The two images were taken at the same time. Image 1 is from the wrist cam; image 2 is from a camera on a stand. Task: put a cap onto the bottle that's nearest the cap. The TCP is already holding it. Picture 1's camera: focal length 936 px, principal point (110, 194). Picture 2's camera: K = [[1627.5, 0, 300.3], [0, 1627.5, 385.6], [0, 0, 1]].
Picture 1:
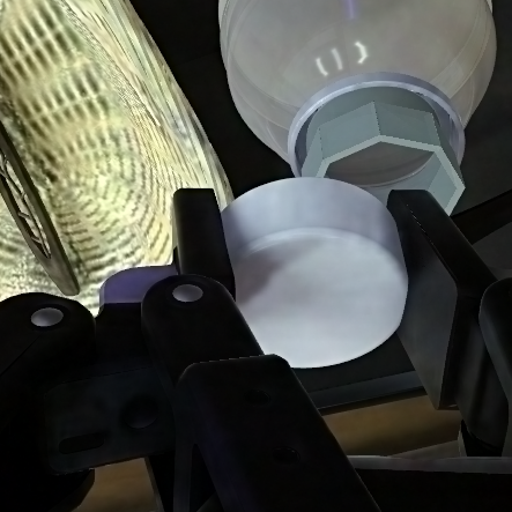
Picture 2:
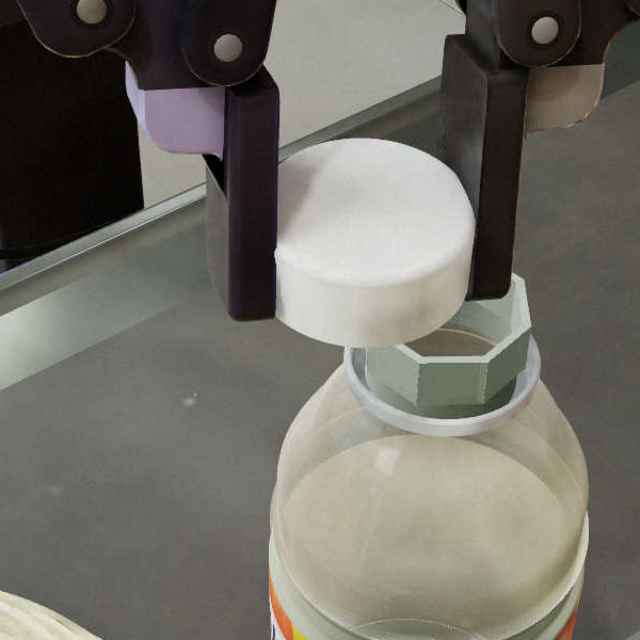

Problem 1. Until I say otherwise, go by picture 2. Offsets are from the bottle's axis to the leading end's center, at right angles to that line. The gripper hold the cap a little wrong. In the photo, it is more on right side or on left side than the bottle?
Left side
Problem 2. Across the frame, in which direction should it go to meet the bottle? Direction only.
right
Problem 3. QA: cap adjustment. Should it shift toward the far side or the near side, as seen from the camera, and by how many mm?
Far side, 7.2 mm
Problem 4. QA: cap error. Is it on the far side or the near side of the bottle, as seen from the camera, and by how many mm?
Near side, 7.2 mm
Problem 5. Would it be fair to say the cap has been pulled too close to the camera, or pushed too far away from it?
pulled
